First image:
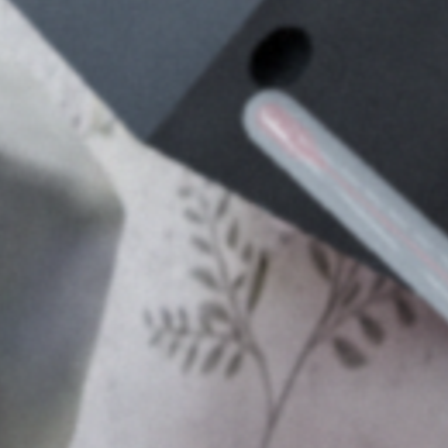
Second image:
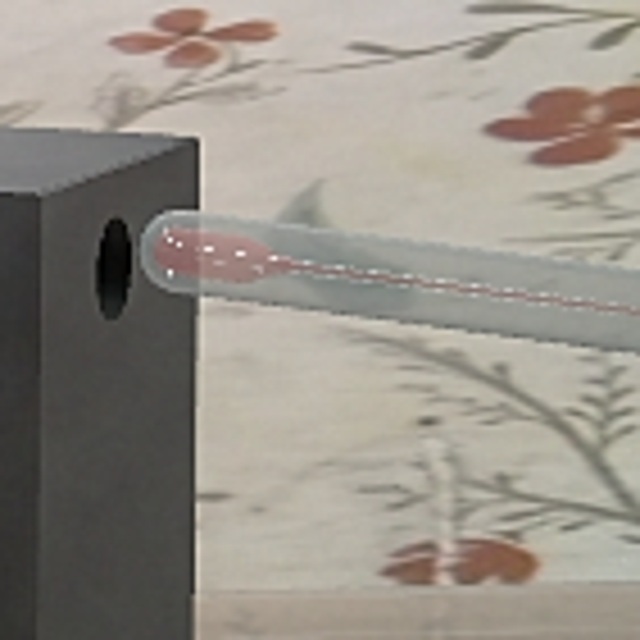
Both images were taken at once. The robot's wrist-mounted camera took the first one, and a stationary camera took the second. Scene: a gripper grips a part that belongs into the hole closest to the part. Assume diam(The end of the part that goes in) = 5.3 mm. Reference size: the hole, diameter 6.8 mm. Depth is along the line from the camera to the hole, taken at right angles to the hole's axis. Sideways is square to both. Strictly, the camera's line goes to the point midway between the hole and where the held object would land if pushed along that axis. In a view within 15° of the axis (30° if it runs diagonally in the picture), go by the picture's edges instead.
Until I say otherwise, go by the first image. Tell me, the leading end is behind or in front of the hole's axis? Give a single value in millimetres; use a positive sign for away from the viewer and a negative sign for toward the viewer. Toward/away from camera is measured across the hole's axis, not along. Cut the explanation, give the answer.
-1.6

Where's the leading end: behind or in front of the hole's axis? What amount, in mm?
1.6 mm in front

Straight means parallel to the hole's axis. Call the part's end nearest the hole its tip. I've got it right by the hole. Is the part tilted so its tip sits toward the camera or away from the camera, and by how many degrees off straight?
Tip toward the camera, 4°

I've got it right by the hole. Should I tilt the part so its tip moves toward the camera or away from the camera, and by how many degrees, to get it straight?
Tip away from the camera, 4°

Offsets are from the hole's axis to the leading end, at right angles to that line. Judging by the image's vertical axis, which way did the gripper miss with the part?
Down

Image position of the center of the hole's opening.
(281, 58)

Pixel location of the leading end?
(256, 104)

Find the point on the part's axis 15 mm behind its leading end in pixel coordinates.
(355, 194)

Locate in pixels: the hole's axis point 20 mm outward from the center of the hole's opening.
(402, 174)

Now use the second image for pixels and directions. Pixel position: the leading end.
(141, 246)

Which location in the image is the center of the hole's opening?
(114, 269)

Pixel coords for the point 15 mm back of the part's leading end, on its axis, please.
(365, 276)

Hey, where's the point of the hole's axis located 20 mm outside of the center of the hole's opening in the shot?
(409, 287)

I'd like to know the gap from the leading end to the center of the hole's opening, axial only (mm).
3.4

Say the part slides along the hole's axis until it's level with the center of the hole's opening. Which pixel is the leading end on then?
(91, 243)

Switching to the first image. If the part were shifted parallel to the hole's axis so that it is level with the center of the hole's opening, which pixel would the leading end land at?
(236, 84)
